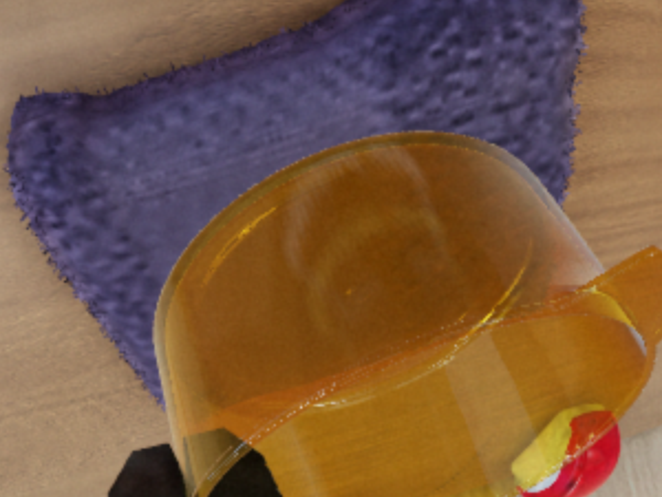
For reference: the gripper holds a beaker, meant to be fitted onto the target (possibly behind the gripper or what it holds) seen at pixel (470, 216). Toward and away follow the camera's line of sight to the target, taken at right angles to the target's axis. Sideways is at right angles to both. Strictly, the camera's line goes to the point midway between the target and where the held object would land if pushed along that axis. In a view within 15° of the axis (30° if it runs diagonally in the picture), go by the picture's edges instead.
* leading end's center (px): x=358, y=291
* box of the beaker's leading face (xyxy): [153, 125, 539, 404]
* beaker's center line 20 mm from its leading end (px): x=396, y=377
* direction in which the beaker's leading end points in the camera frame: [-0.24, -0.83, 0.51]
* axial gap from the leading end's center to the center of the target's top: 7.3 mm
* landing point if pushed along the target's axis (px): x=345, y=264
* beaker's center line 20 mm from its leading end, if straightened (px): x=396, y=375
